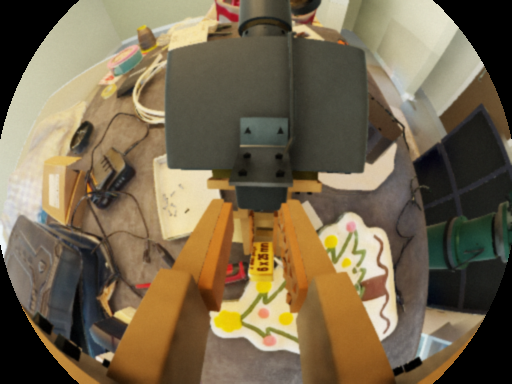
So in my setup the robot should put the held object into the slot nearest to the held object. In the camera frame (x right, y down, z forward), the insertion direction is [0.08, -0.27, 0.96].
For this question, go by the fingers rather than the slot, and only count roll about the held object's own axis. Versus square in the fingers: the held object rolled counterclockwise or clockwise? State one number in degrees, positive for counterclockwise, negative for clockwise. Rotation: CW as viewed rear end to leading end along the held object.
4
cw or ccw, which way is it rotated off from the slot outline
ccw
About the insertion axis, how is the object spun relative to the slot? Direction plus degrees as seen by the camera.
CCW 5°
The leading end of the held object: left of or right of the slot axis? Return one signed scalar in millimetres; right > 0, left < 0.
-2.0
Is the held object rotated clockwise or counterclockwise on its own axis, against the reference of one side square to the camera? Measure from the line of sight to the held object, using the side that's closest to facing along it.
Counterclockwise
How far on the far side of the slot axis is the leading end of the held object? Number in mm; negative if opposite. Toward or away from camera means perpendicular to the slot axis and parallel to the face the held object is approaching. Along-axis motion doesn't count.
11.3
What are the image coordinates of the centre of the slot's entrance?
(266, 231)
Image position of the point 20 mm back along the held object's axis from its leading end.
(262, 258)
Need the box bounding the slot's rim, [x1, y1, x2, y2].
[255, 226, 278, 236]
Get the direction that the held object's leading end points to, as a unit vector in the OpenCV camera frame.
[0.09, -0.29, 0.95]
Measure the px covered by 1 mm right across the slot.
1.2
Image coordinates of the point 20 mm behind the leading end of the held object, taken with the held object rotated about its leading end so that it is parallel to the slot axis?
(262, 258)
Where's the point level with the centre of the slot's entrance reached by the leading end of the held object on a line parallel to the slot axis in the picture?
(263, 242)
